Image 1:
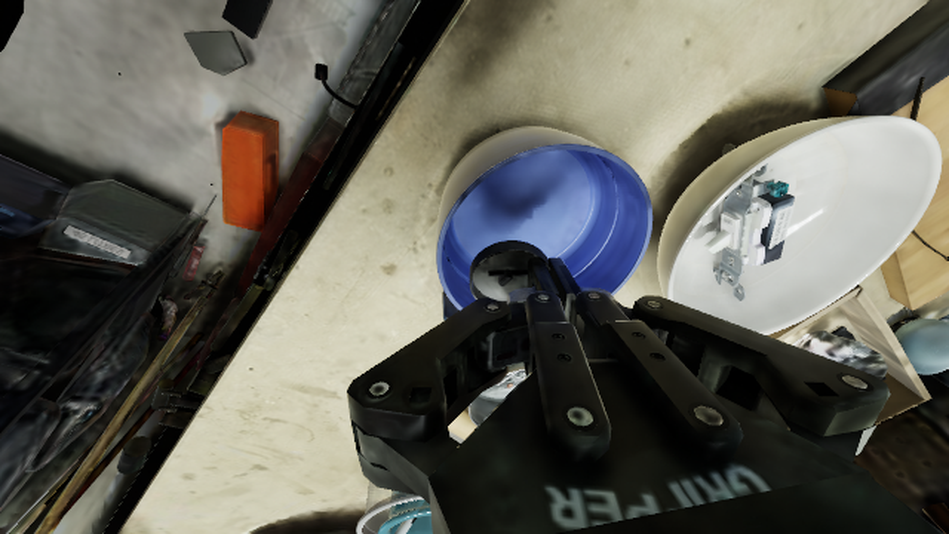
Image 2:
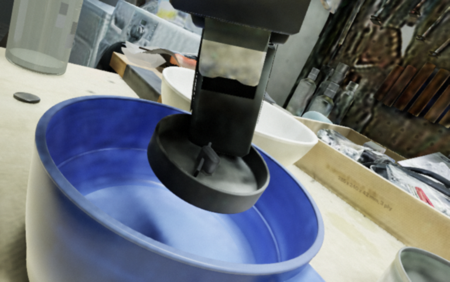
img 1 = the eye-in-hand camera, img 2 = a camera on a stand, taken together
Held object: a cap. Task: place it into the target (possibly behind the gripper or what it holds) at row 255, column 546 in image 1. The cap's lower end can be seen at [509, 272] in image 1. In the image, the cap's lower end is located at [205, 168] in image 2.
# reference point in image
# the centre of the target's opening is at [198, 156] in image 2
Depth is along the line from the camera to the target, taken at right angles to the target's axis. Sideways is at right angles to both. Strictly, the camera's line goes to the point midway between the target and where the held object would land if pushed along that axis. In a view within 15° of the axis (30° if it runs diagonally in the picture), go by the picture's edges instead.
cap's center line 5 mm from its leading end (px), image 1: [510, 279]
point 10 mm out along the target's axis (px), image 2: [208, 133]
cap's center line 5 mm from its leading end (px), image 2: [211, 156]
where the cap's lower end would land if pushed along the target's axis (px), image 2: [198, 182]
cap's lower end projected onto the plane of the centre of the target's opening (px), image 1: [506, 265]
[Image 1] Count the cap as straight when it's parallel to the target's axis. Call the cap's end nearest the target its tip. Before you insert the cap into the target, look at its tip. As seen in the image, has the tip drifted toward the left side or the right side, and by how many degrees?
The right side, 8.6 degrees
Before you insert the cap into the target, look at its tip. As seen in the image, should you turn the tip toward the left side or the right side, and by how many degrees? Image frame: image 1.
The left side, 8.6 degrees
